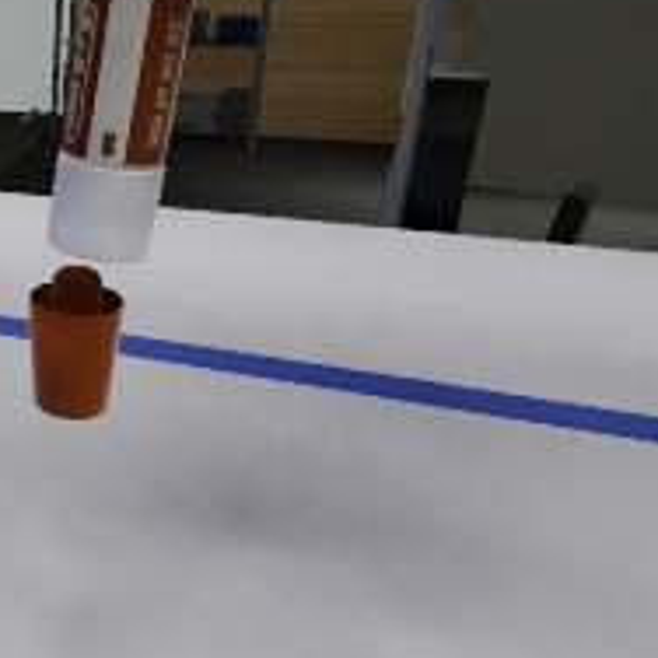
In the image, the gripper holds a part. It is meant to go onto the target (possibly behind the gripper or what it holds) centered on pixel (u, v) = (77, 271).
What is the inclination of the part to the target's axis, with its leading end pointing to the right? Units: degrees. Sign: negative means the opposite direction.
-5
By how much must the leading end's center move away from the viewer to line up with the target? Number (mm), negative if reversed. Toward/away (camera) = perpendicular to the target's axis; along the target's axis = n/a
7.3
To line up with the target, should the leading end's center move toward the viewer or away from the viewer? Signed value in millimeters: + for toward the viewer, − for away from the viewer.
-7.3
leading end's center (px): (96,245)
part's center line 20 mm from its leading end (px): (115,137)
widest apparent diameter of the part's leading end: 103 px
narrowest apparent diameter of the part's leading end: 31 px
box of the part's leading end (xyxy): [46, 229, 148, 264]
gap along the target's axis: 7.8 mm
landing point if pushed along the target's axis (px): (93,286)
